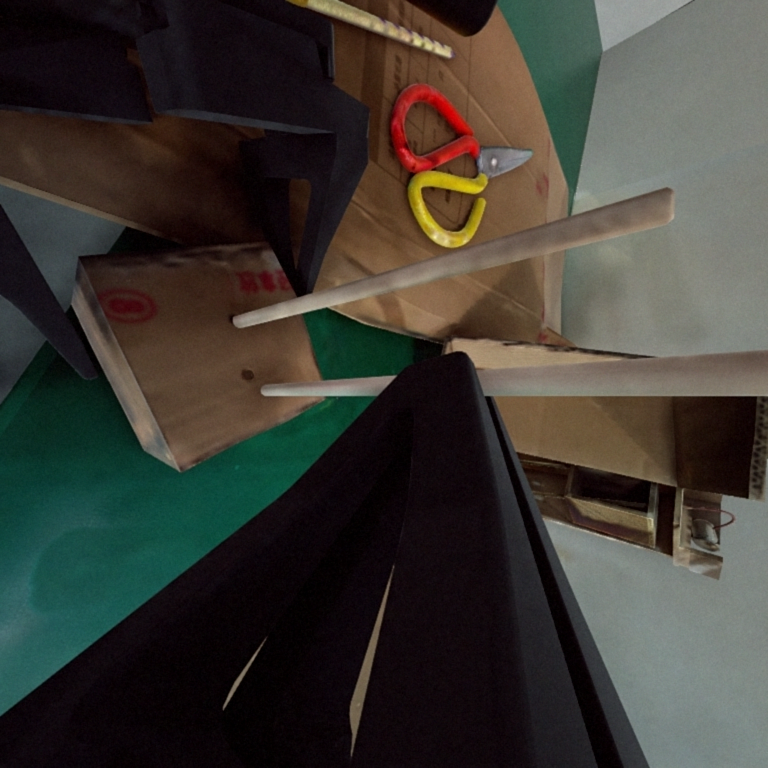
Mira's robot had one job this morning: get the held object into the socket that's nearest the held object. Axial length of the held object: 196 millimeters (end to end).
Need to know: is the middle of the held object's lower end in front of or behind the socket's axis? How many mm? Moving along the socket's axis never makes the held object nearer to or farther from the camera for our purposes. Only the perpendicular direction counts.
behind, 6.3 mm

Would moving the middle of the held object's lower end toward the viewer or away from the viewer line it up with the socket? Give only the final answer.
toward

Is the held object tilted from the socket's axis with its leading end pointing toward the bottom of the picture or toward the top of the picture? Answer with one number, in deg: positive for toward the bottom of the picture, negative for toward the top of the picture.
+2

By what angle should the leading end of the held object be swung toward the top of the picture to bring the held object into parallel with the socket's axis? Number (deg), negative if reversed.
+2

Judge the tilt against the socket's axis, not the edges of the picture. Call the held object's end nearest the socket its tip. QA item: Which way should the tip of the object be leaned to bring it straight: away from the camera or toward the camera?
The tip should be leaned 5° toward the camera.

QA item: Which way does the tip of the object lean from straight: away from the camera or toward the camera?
The tip leans 5° away from the camera.

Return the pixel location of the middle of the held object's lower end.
x=265, y=390

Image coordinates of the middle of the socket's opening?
x=248, y=375

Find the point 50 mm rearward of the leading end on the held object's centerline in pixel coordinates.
x=323, y=388

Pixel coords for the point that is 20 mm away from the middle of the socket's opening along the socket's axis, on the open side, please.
x=270, y=374

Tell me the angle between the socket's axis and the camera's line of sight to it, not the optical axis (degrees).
22 degrees

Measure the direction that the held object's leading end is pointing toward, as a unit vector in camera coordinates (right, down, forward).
[-0.64, 0.03, 0.76]

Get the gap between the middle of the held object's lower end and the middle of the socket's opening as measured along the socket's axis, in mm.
3.1 mm

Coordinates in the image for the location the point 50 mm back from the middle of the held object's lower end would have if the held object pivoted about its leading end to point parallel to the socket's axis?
x=335, y=394

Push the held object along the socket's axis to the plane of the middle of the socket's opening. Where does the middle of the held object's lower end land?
x=262, y=390

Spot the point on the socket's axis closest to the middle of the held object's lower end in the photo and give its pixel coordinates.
x=251, y=375
